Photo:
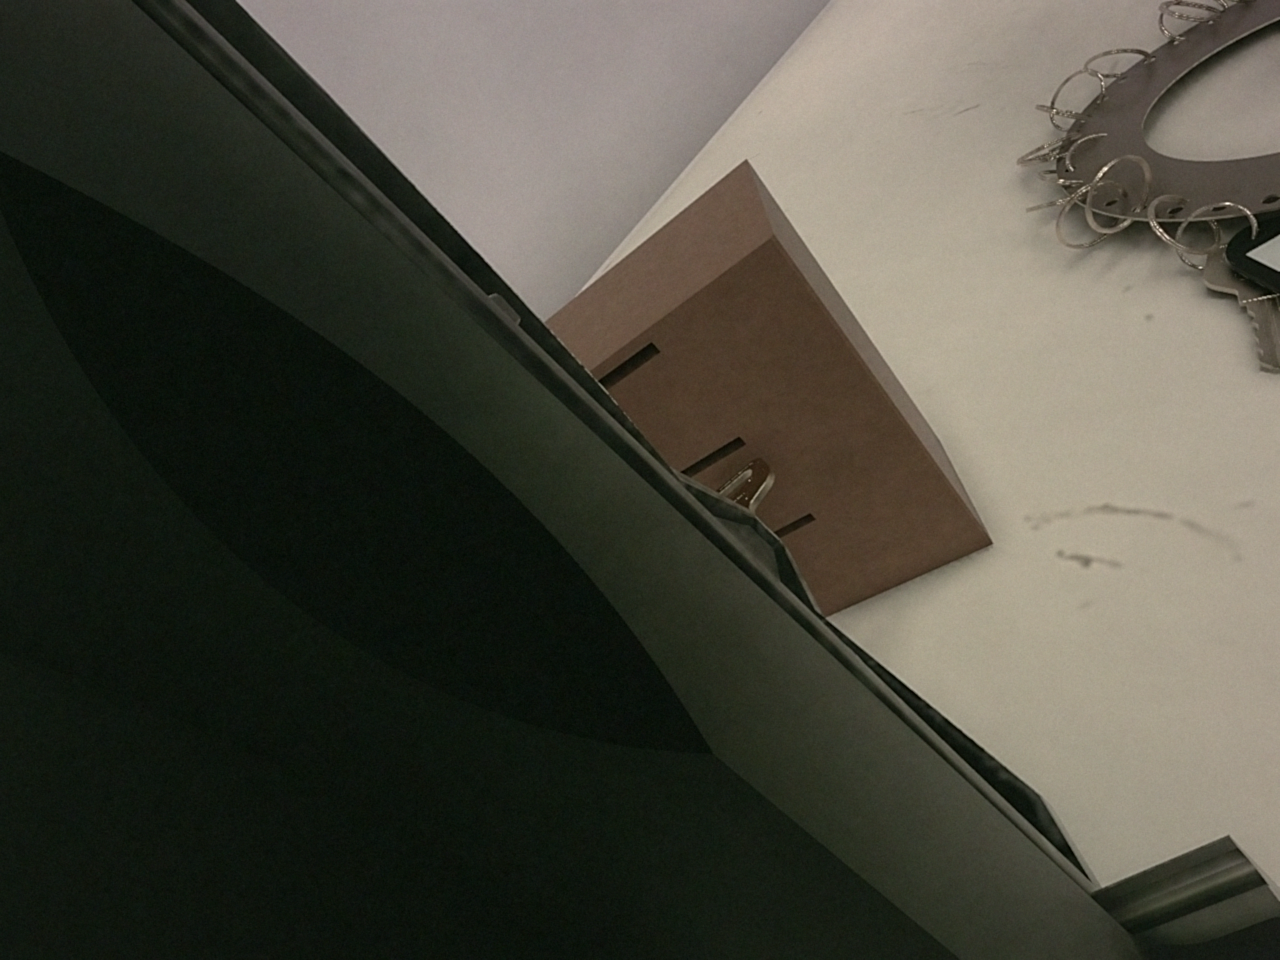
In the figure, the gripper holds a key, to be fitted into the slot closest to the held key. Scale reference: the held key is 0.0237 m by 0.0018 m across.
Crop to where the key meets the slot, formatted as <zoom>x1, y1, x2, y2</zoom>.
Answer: <zoom>590, 330, 850, 590</zoom>
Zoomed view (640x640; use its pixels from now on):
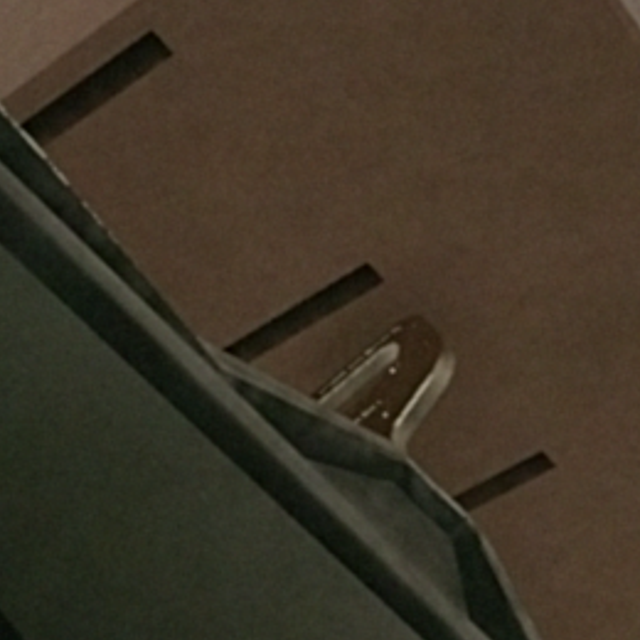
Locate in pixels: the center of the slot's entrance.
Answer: [276, 331]
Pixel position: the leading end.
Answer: [349, 373]
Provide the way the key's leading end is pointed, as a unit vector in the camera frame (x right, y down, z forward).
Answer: [0.10, -0.43, 0.90]
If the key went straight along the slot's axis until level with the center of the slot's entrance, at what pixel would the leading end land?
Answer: [340, 314]
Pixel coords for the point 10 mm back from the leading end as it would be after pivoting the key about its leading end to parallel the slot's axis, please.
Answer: [359, 442]
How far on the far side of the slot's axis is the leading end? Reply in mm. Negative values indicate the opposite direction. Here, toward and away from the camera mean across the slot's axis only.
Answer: -1.3
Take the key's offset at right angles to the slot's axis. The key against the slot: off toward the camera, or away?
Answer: toward the camera
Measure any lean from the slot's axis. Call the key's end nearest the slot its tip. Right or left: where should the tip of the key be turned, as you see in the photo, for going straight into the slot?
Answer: left
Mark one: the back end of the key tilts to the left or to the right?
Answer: left
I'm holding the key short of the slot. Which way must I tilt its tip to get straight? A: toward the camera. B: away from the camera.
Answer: A
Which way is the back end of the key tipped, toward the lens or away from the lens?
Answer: Toward the lens
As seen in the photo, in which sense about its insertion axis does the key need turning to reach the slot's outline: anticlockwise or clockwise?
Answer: clockwise
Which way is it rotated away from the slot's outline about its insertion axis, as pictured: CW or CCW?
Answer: CCW
